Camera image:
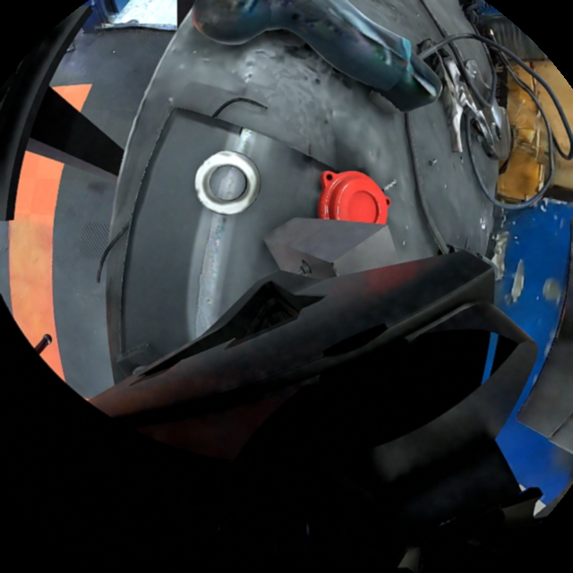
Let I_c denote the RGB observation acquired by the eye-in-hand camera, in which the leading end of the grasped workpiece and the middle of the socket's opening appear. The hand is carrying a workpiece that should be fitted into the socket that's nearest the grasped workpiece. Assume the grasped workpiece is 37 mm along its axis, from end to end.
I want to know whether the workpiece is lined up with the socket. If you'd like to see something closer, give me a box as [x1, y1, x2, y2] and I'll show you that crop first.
[270, 220, 370, 320]
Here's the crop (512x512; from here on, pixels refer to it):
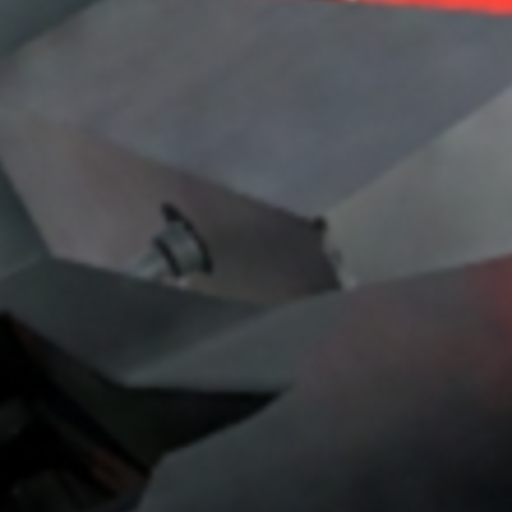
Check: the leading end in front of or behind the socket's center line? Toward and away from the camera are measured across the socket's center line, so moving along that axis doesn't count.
in front
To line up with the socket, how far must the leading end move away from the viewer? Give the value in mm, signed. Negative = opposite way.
7.9
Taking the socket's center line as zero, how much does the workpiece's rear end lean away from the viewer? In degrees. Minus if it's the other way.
0
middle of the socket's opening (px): x=187, y=238
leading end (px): x=193, y=240
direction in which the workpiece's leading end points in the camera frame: [0.83, -0.54, 0.13]
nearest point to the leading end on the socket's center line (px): x=170, y=249
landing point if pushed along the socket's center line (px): x=210, y=229
